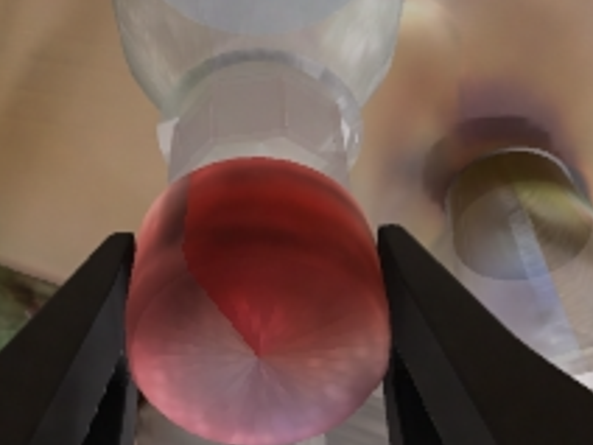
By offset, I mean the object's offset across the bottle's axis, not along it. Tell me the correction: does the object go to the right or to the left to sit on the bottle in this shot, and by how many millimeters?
To the right, 1 millimeter

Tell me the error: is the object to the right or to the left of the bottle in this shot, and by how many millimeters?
To the left, 1 millimeter

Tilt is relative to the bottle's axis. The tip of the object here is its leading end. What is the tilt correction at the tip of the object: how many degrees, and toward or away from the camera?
7° toward the camera

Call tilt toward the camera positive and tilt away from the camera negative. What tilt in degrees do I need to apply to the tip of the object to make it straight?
+7°

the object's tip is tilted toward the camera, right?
no

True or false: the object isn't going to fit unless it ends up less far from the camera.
True

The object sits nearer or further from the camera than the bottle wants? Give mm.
Further, 2 mm.

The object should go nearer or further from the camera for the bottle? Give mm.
Nearer, 2 mm.
